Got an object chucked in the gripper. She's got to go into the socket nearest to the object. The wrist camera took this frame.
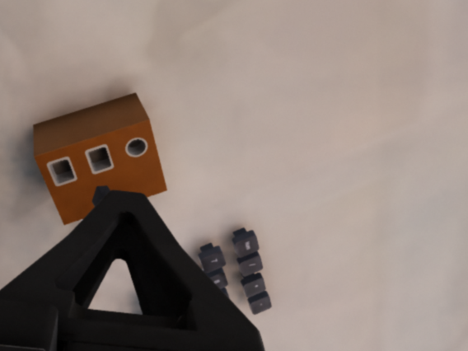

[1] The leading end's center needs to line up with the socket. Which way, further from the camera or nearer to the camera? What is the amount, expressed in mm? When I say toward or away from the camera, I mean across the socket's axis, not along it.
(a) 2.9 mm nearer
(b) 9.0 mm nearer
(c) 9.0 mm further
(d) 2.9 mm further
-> a
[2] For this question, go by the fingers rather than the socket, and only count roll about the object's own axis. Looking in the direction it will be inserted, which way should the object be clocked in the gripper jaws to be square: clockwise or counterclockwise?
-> Counterclockwise
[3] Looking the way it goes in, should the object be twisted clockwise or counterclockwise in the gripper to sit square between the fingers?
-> It should be twisted counterclockwise in the gripper.
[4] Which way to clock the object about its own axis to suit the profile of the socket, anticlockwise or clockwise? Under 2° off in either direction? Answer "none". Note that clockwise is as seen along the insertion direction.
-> Anticlockwise
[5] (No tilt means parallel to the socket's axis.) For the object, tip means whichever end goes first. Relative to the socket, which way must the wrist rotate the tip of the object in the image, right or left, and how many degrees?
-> Right, 13 degrees
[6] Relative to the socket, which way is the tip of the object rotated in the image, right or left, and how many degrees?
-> Left, 13 degrees
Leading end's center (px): [99, 194]
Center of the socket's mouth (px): [99, 159]
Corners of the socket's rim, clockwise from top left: [87, 152], [105, 146], [111, 166], [94, 172]
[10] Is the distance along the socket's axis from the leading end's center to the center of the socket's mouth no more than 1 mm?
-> No
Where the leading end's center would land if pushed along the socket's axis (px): [93, 166]
